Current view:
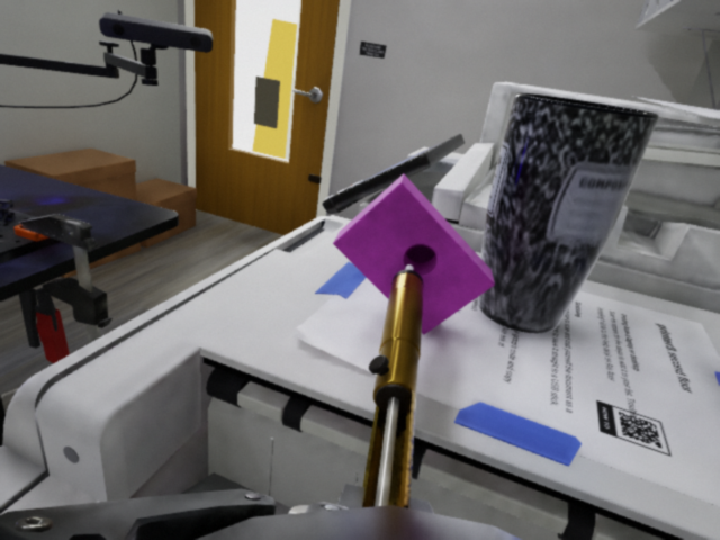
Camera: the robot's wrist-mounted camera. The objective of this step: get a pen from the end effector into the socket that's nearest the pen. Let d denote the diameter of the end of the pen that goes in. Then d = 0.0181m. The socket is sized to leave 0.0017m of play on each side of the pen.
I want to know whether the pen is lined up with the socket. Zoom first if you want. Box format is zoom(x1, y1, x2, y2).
zoom(350, 210, 470, 330)
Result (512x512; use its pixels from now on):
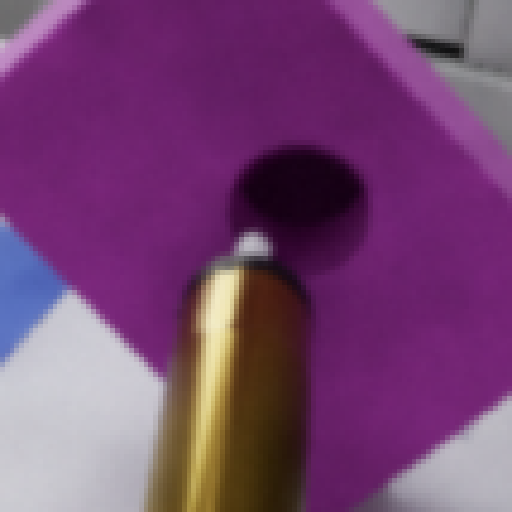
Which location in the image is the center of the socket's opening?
(298, 212)
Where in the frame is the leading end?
(254, 247)
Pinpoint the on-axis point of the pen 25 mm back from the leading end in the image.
(244, 328)
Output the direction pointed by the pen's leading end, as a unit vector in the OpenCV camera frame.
[0.15, -0.45, 0.88]
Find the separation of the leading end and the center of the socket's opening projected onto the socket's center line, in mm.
0.4
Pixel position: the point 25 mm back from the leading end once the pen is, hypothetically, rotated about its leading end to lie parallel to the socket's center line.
(245, 320)
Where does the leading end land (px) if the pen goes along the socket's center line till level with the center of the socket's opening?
(254, 246)
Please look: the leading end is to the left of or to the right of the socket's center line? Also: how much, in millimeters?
6.2 mm left
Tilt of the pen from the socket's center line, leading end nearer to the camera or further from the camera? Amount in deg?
2.9° nearer
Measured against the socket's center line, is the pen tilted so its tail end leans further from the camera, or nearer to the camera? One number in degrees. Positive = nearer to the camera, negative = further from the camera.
-2.9
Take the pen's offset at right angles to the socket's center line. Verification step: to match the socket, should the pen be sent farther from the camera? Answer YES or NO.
NO
